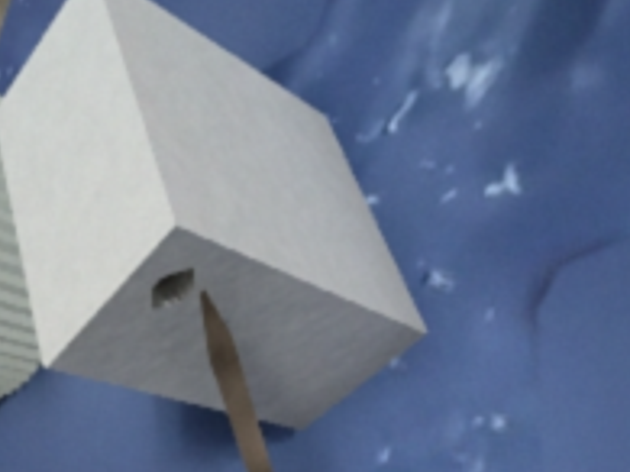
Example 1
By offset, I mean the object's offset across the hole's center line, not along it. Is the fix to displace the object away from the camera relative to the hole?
No
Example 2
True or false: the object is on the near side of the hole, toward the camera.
False
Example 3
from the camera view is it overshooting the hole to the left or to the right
to the right
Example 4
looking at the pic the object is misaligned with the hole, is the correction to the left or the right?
to the left
